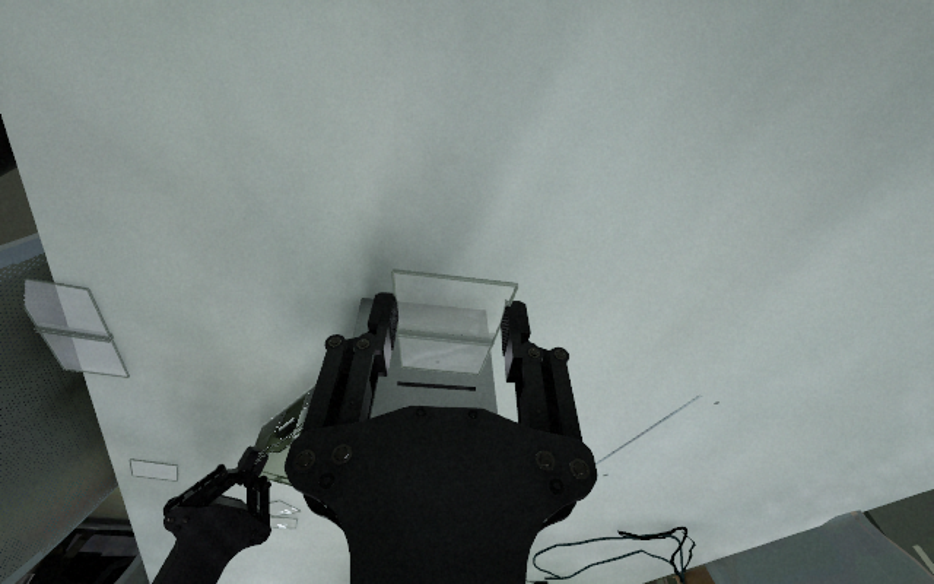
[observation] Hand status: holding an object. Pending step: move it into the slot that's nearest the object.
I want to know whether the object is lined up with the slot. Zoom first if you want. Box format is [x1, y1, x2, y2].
[320, 160, 600, 440]
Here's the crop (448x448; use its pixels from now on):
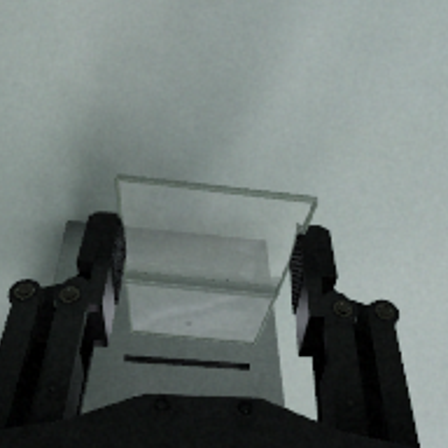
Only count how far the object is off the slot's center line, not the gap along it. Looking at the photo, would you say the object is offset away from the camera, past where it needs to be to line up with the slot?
Yes
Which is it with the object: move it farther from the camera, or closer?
Move it closer to the camera, 2.5 mm.
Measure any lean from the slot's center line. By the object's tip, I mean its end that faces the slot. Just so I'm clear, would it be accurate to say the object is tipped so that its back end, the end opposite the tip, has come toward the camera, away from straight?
Yes
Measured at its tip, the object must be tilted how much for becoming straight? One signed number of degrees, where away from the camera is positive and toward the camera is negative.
-18°
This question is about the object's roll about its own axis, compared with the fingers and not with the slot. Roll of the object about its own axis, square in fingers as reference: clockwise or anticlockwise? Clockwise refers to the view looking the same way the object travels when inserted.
Clockwise
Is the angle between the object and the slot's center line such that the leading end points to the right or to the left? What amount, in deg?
Right, 1°
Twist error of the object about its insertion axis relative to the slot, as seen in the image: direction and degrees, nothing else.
clockwise 4°
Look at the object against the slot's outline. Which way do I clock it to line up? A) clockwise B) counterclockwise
B
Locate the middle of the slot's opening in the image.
[187, 362]
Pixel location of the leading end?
[193, 337]
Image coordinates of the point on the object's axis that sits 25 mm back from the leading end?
[197, 314]
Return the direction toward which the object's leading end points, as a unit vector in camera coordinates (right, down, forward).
[-0.11, 0.50, 0.86]
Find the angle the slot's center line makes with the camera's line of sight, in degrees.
34°
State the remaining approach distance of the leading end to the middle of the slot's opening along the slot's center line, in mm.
13.6 mm
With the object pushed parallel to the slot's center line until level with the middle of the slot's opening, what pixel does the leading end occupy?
[188, 357]
